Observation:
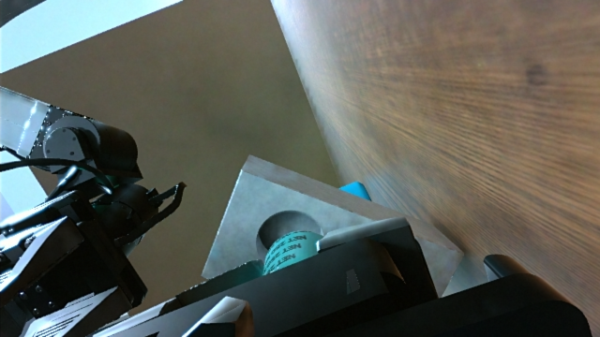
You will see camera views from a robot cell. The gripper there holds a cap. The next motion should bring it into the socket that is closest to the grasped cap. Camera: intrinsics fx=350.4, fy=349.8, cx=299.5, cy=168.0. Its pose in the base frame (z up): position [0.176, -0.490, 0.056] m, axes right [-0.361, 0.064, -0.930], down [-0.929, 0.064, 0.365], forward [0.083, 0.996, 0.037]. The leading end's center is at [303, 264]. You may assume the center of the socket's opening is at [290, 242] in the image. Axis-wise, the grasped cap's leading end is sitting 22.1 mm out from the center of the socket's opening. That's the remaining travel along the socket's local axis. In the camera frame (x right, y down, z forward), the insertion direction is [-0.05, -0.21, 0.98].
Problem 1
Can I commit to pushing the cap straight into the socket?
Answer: No. Tilt the cap's rear end 4° to the right, pivoting on its leading end. Shift the cap 5 mm to the left and 1 mm nearer to the camera. Then slide it straight in.
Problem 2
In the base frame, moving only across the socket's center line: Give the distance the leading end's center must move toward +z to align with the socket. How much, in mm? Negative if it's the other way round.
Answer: 5
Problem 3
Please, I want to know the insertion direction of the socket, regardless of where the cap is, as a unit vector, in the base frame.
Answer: [0.30, 0.96, 0.00]
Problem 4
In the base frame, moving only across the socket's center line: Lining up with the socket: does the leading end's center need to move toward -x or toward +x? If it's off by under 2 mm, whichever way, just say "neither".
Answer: +x
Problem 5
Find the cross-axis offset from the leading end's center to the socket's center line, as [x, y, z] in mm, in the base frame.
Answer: [2.4, -0.7, 4.7]
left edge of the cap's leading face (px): [265, 267]
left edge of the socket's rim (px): [256, 245]
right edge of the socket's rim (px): [324, 239]
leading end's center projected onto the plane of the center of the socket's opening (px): [301, 243]
